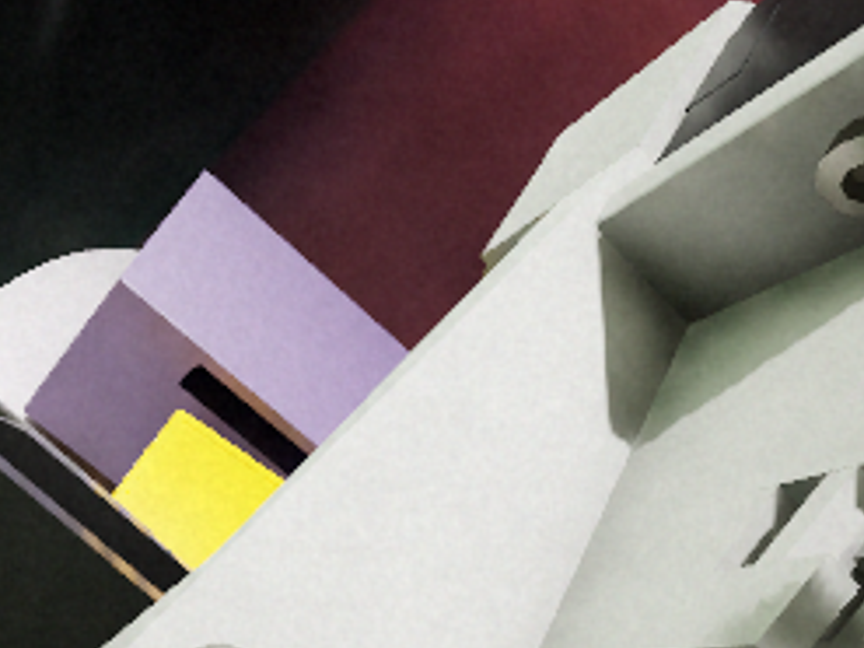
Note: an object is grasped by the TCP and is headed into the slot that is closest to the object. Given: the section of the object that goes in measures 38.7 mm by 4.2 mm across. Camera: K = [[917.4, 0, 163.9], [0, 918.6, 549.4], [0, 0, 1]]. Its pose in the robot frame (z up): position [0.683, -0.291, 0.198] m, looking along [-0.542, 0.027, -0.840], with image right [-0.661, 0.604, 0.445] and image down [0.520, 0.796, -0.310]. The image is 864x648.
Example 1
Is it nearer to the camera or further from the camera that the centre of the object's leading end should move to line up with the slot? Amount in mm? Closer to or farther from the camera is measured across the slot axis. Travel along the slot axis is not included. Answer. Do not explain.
0 mm
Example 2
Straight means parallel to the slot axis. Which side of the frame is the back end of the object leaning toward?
Left
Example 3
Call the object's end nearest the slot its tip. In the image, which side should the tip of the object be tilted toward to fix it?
Left
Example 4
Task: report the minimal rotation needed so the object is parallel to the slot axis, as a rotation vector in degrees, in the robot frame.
[0, -1, 3]
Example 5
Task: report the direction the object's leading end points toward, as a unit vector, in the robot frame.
[-0.97, -0.25, 0.03]
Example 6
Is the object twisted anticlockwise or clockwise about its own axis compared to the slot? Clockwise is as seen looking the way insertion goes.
Anticlockwise
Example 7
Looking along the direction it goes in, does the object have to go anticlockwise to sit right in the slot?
No
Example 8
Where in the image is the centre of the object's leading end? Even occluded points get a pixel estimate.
(252,463)
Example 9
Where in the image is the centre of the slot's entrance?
(266,439)
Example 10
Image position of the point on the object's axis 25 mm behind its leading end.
(195,548)
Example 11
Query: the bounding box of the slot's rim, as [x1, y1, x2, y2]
[177, 362, 356, 510]
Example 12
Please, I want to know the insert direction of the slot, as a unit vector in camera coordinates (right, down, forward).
[0.45, -0.74, 0.51]
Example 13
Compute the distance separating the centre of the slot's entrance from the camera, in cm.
19.8 cm
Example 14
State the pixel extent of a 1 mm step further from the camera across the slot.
3.0
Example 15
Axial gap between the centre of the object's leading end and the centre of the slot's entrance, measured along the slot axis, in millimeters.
7 mm
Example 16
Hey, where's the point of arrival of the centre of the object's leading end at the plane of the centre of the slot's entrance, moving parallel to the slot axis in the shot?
(266,439)
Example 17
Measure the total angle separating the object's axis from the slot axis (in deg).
3 deg
